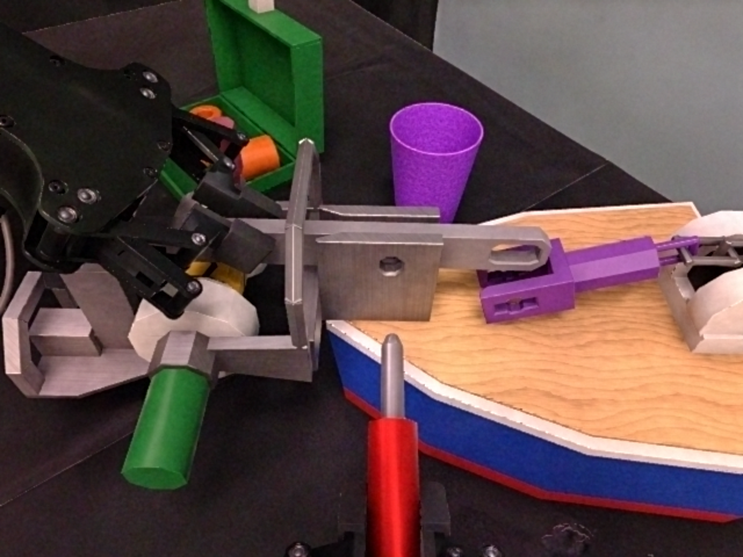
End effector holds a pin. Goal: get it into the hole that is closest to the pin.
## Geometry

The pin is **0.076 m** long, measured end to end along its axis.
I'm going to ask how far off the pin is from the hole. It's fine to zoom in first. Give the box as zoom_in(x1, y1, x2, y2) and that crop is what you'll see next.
zoom_in(290, 240, 500, 450)
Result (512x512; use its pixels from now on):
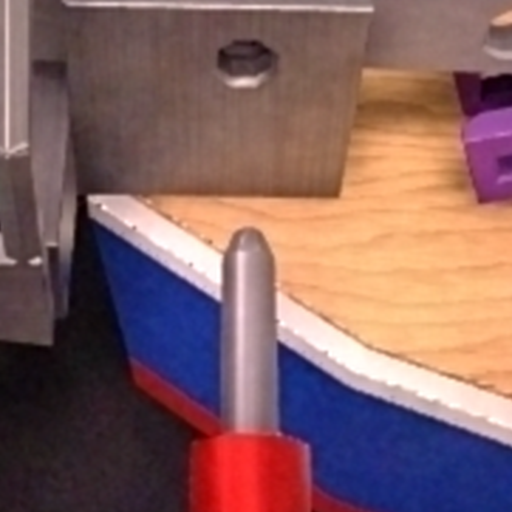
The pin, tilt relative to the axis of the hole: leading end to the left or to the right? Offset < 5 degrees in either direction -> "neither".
neither
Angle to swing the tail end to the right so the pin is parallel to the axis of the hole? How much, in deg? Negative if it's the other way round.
+0.8
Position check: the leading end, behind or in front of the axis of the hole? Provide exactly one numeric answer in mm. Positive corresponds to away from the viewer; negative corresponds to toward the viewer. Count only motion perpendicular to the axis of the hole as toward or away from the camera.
+3
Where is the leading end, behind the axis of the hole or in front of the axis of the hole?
Behind
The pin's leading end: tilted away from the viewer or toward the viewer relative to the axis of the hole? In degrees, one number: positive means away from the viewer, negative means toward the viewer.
-9.0
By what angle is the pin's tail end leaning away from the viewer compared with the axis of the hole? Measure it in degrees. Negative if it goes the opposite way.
+9.0
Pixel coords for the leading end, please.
(248, 231)
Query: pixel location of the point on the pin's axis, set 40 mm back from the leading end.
(249, 498)
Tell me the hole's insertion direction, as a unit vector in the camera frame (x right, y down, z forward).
[0.01, -0.75, 0.66]
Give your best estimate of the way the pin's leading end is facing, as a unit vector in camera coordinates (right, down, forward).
[0.02, -0.85, 0.53]
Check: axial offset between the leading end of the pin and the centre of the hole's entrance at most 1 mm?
No
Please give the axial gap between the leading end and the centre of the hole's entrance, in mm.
32 mm
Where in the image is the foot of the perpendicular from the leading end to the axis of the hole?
(248, 220)
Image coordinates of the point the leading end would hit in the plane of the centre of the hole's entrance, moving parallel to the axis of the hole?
(245, 75)
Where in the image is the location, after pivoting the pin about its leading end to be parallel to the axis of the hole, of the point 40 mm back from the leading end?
(253, 482)
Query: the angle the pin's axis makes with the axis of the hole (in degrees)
9.1 degrees
